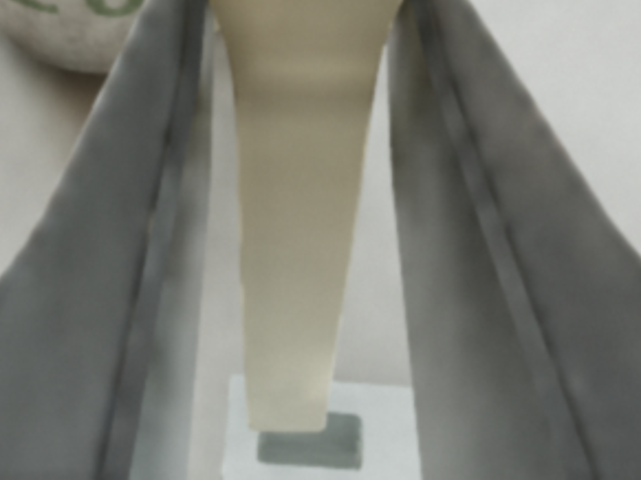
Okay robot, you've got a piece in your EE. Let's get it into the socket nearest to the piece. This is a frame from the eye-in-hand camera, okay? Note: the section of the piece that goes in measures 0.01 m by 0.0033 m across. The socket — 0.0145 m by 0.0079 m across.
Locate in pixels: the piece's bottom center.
(286, 419)

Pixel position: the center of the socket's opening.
(310, 438)

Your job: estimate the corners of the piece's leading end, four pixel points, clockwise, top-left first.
(248, 406), (324, 407), (324, 432), (247, 431)

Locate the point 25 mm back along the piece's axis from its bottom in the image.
(289, 350)

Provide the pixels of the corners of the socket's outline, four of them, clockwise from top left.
(260, 406), (363, 414), (362, 470), (256, 462)

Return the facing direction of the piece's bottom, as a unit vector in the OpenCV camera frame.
[0.00, 0.58, 0.82]

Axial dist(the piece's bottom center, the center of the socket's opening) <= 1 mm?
no

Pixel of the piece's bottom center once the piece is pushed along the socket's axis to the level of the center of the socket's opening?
(284, 469)

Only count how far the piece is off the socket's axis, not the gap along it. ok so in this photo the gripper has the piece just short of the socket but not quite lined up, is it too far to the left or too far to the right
too far to the left

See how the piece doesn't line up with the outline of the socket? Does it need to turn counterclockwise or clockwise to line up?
clockwise

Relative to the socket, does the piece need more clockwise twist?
Yes.

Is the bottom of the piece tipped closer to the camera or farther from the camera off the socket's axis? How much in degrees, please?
2 degrees farther

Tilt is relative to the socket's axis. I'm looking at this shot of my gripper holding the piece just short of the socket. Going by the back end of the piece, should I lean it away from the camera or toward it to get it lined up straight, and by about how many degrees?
Away from the camera, 2°

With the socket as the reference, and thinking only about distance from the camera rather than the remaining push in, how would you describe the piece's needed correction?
Further from the camera
